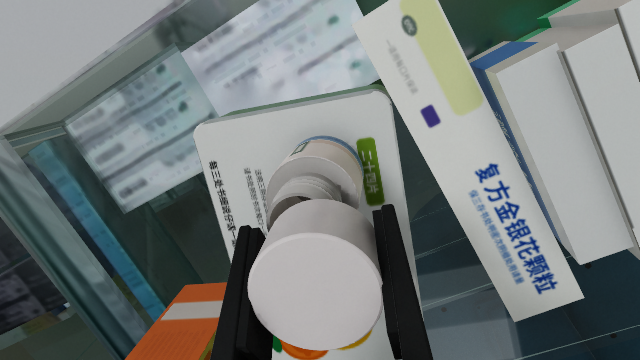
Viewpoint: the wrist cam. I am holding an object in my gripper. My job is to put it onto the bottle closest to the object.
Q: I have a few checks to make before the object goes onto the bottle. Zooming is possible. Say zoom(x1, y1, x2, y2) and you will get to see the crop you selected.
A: zoom(240, 140, 460, 360)
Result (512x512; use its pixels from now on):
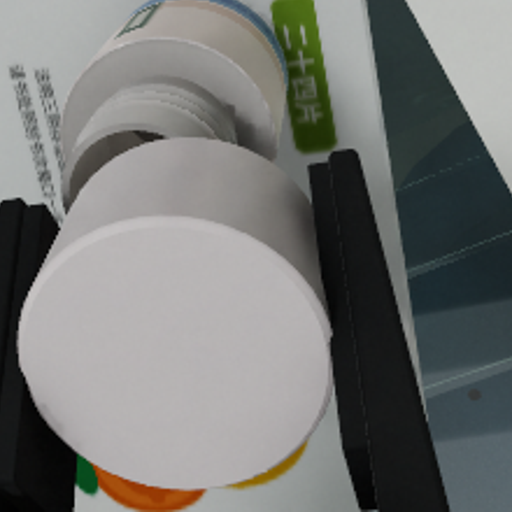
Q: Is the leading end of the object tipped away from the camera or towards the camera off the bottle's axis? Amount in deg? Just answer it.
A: away, 1.2°
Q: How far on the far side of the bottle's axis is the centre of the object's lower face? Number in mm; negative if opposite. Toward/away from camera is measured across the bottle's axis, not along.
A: 2.2
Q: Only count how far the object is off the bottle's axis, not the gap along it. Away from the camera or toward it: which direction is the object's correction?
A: Toward the camera.
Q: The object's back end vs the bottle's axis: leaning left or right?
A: right
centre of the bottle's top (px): [140, 198]
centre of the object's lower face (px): [193, 260]
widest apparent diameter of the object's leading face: 266 px
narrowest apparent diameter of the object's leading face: 234 px
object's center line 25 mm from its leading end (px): [174, 357]
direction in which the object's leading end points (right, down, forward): [0.10, -0.32, 0.94]
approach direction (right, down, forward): [0.15, -0.33, 0.93]
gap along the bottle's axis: 8.0 mm
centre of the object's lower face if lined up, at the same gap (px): [129, 221]
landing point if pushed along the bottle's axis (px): [201, 235]
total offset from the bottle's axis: 11.4 mm
